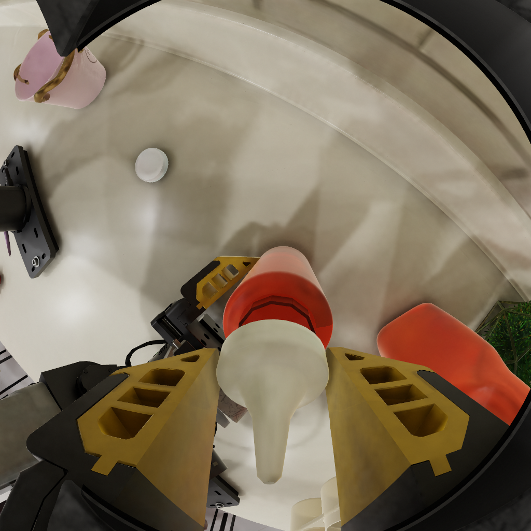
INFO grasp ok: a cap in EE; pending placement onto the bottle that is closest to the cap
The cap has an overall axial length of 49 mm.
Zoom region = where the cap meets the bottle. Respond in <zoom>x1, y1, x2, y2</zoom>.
<zoom>150, 160, 470, 480</zoom>
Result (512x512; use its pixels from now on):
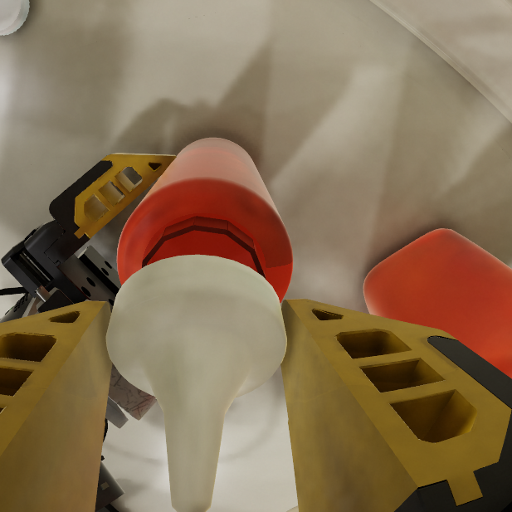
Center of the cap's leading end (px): (197,317)
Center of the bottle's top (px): (201,285)
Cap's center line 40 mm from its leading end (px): (192,469)
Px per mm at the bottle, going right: 3.7
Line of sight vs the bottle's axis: 25°
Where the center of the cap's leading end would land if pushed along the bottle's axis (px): (200,291)
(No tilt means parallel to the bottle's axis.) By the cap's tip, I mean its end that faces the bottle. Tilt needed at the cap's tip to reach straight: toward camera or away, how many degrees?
Away, 15°
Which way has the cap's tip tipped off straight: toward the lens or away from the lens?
Toward the lens, by 15°.
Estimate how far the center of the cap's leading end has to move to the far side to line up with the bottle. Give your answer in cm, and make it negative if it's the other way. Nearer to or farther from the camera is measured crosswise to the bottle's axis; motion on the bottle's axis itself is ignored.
-0.19
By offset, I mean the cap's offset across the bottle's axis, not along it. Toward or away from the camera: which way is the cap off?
Away from the camera
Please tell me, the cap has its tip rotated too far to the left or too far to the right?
Too far to the left.
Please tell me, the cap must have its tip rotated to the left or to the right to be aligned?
To the right.
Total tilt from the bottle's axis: 16°
